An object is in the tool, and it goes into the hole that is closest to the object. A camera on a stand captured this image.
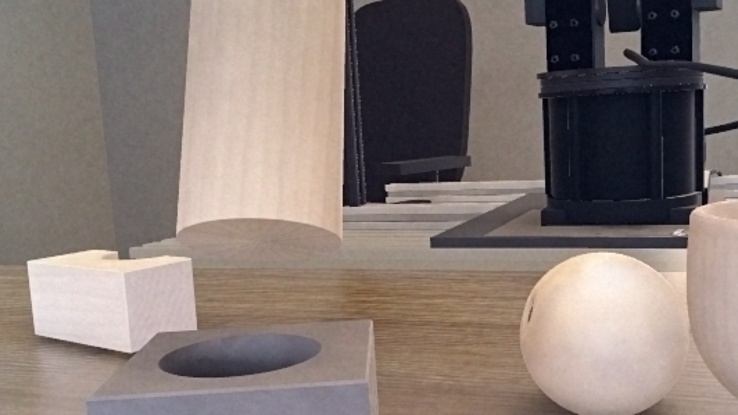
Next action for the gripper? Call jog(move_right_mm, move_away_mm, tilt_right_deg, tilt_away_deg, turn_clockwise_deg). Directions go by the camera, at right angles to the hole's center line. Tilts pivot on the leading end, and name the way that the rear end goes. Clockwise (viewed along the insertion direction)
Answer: jog(-5.3, 6.5, -7, -23, 0)
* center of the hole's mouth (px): [241, 353]
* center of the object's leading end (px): [260, 241]
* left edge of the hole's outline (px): [158, 362]
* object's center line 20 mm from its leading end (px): [263, 140]
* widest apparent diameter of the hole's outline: 164 px
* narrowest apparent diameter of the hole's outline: 40 px
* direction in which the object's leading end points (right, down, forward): [0.02, 0.97, -0.25]
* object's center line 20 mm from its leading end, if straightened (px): [251, 132]
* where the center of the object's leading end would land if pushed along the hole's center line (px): [270, 359]
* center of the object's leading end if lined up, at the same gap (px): [231, 239]
